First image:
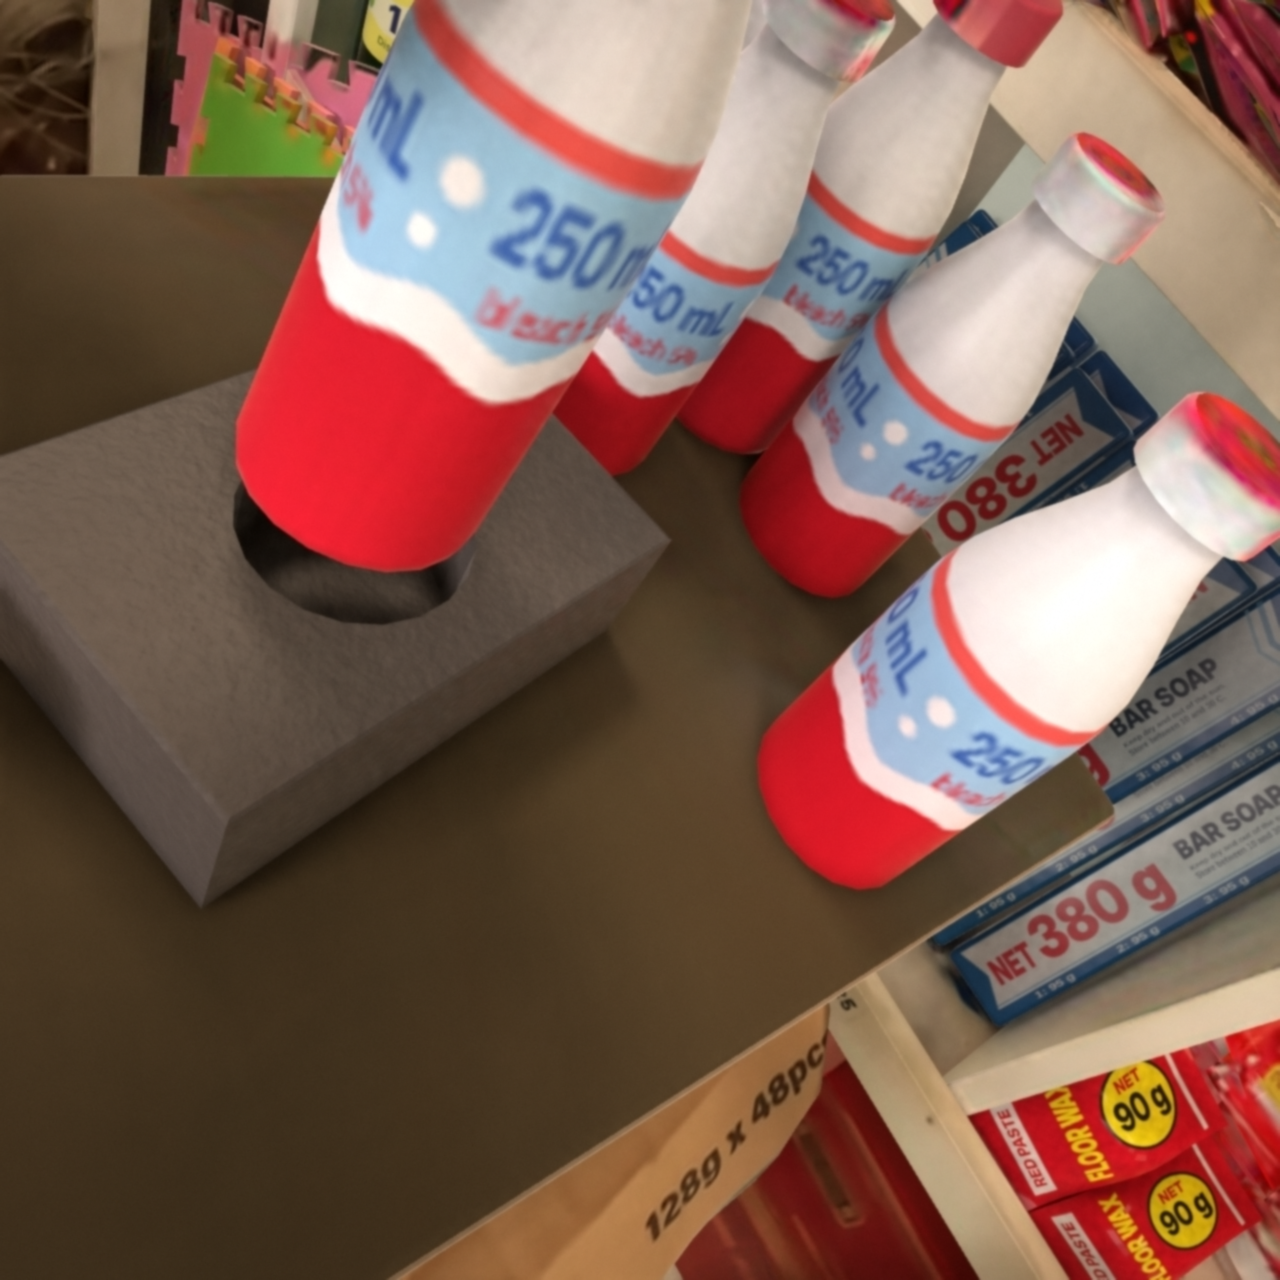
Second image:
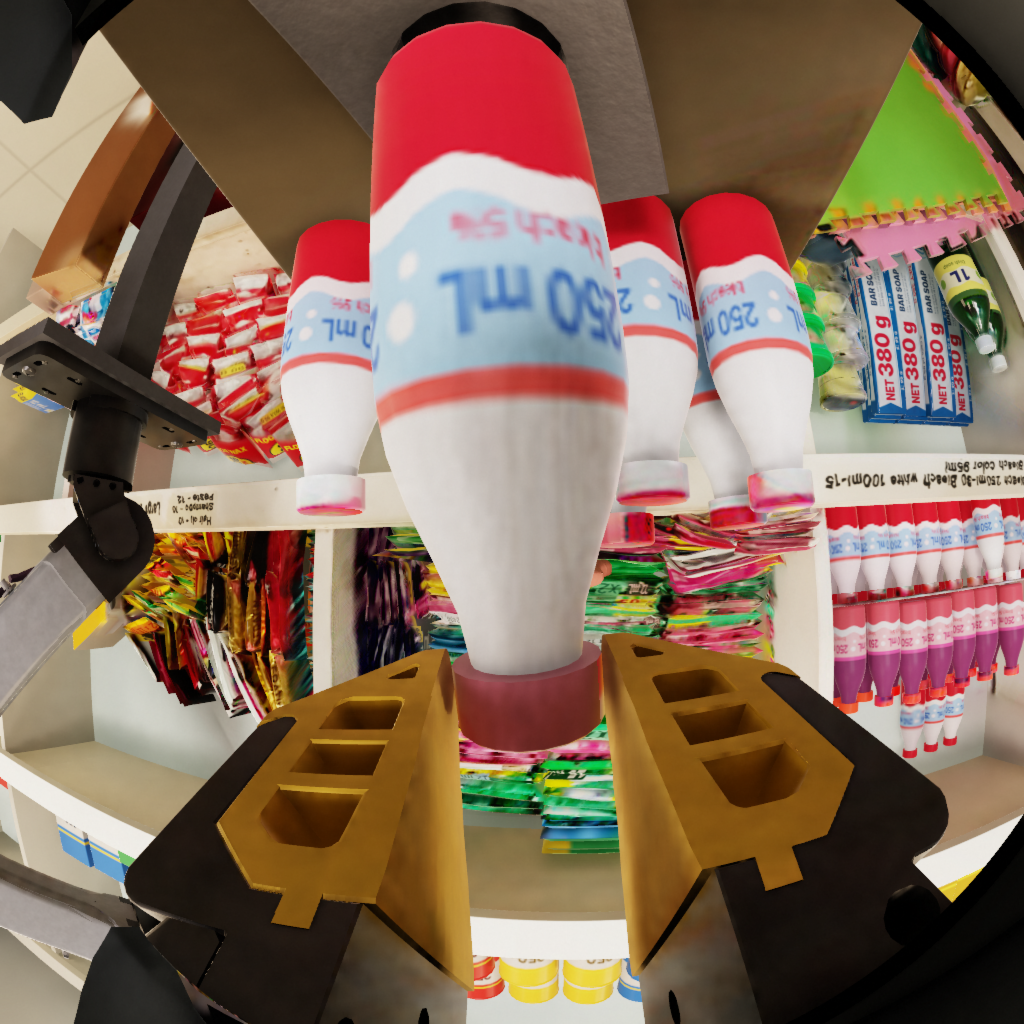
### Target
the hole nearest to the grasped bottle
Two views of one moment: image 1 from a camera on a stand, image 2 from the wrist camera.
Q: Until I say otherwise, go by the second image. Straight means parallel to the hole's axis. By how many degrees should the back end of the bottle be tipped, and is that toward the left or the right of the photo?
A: 5.8°, toward the left.

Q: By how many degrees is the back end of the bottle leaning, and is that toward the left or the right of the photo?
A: 5.8°, toward the right.

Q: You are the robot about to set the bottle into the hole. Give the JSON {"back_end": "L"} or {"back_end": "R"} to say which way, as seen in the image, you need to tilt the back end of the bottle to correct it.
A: {"back_end": "L"}

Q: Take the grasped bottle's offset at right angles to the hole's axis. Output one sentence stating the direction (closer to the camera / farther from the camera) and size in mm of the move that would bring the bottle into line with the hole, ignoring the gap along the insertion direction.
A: Move it 3.7 mm farther from the camera.

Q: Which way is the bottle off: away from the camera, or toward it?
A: toward

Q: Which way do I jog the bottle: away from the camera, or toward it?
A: away

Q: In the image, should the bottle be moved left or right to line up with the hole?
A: Right

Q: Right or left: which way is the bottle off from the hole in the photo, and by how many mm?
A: Left, 0.9 mm

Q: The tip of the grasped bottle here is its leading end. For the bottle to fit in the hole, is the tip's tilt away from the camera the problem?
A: No

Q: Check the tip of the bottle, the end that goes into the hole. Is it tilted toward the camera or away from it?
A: Toward the camera
